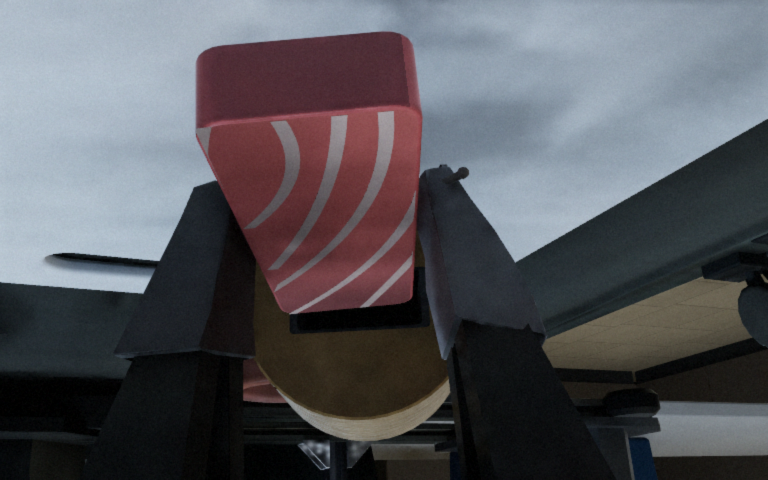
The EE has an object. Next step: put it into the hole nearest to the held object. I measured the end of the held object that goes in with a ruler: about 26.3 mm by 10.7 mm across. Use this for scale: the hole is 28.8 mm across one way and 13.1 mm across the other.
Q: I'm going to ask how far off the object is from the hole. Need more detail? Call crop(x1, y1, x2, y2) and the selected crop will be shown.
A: crop(150, 0, 560, 410)
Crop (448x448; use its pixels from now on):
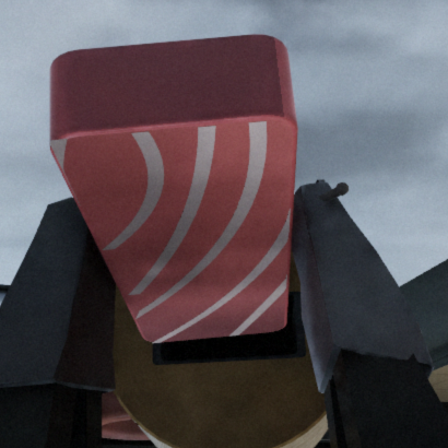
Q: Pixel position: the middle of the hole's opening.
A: (228, 327)
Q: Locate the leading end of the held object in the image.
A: (214, 311)
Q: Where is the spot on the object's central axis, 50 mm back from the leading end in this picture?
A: (189, 190)
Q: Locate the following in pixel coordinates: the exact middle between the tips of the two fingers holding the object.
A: (197, 192)
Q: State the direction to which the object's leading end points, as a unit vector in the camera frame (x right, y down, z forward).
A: [0.02, 0.37, 0.93]
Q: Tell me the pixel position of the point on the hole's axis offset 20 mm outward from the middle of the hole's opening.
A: (222, 297)
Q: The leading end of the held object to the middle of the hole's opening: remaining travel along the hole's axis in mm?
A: 21.6 mm
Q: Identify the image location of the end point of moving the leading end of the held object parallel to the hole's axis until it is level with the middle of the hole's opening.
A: (220, 342)
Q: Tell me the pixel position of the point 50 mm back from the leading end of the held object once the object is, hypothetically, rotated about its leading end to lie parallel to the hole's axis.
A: (188, 196)
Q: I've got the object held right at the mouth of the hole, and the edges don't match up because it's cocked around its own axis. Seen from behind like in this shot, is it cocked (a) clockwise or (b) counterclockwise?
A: b
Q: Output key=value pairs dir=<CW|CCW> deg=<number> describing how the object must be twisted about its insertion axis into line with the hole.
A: dir=CW deg=3
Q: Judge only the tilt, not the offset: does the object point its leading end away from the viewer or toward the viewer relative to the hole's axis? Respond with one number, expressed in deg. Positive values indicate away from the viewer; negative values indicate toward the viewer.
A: -1
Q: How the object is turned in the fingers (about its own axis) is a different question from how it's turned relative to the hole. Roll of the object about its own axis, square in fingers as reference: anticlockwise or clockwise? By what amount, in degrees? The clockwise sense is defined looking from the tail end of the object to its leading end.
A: anticlockwise, 2 degrees
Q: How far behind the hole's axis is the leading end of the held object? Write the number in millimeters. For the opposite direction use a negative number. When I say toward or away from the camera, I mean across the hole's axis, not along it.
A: -2.8
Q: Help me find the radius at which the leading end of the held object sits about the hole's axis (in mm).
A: 3.5 mm
